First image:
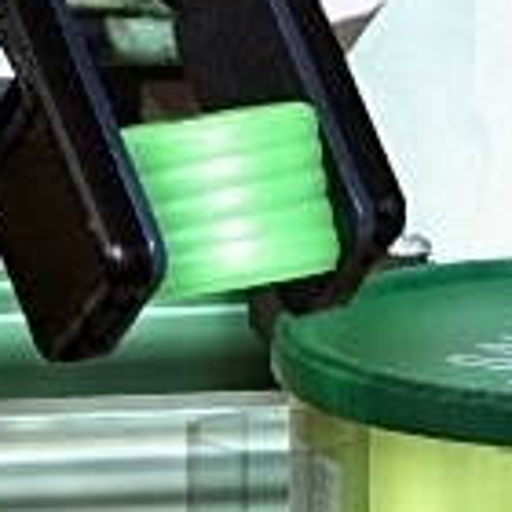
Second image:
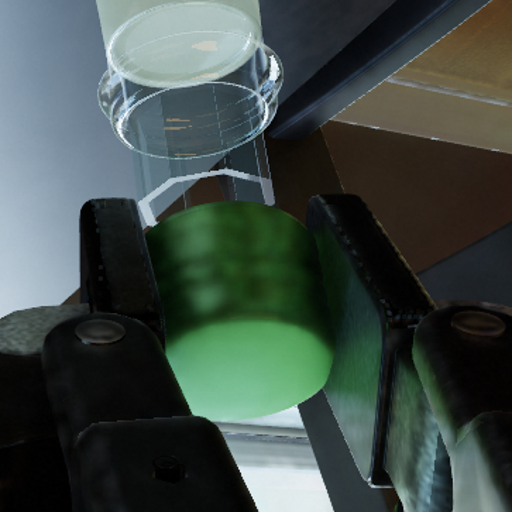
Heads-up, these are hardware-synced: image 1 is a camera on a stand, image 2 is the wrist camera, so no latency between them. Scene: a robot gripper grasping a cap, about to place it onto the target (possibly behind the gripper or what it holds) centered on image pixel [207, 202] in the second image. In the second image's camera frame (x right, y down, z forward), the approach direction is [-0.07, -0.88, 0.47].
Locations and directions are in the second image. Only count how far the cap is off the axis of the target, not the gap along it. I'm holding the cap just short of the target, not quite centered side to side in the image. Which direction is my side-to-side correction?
Leftward.

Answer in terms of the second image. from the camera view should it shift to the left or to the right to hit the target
to the left

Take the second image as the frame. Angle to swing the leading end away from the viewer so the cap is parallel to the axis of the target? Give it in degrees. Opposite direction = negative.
-14

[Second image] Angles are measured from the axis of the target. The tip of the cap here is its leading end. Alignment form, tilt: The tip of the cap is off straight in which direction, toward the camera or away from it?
The tip is off straight by 14° away from the camera.

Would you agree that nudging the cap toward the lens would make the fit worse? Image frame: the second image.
Yes
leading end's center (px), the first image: (221,285)
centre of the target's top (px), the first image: (277,431)
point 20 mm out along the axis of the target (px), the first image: (278,243)
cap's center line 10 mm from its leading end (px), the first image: (206,191)
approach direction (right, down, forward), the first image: [0.00, 0.97, 0.23]
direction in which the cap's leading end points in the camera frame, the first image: [0.16, 0.99, 0.05]
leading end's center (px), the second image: (221,260)
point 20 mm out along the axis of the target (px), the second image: (226,331)
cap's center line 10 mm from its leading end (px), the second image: (231,321)
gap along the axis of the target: 14 mm
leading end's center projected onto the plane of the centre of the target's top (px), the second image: (208,170)
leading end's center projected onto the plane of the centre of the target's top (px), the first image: (221,412)
